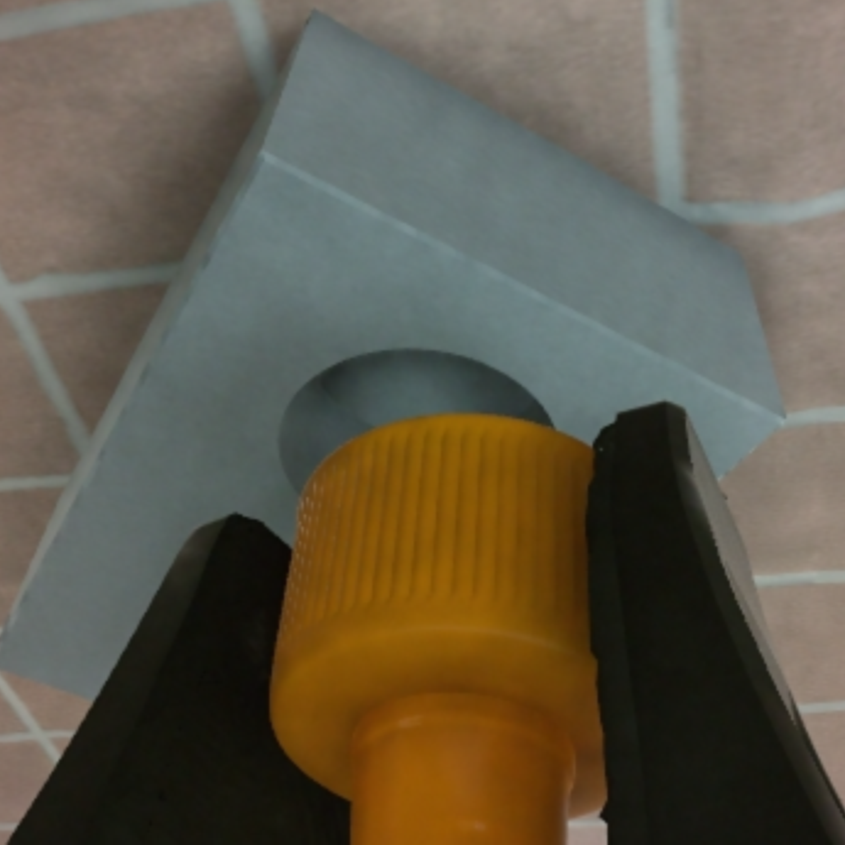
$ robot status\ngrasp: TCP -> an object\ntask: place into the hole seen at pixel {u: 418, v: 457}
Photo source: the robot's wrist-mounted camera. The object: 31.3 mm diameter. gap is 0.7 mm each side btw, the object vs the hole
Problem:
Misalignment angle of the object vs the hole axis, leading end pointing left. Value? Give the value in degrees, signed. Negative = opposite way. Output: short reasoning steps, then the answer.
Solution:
Leading end at (473, 534)
20 mm back along its center line: (458, 747)
If it were straight, that would be at (464, 743)
The difference has a component of 5.1 px left
At about 13.5 px/mm, that's 5.1 / 13.5 = 0.4 mm
Its rear end leans asin(0.4 / 20) = 1° that way, so its leading end points right
So: -1
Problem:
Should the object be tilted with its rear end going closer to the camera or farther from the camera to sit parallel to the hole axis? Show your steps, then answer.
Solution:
Leading end at (473, 534)
20 mm back along its center line: (458, 747)
If it were straight, that would be at (464, 743)
The difference has a component of 4.6 px farther from the camera
At about 7.15 px/mm, that's 4.6 / 7.15 = 0.6 mm
Its rear end leans asin(0.6 / 20) = 2° that way, so its leading end points closer to the camera
So: Closer
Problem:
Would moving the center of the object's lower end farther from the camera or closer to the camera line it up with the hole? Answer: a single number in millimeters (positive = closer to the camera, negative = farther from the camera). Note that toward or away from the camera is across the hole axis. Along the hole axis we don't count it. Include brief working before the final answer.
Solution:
Leading end at (473, 534), hole at (418, 457)
Gap along the axis ≈ 24.9 mm
Pushed straight in, it lands at (481, 353)
Its miss has a component of 108.5 px closer to the camera
Scale that way ≈ 6.6 px/mm
Offset = 108.5 / 6.6 = 16.4 mm
So: -16.4
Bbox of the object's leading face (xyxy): [298, 408, 654, 636]
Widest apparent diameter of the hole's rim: 283 px
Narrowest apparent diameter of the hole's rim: 198 px
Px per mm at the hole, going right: 8.6
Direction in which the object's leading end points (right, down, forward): [0.09, -0.67, 0.74]
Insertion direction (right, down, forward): [0.07, -0.64, 0.76]
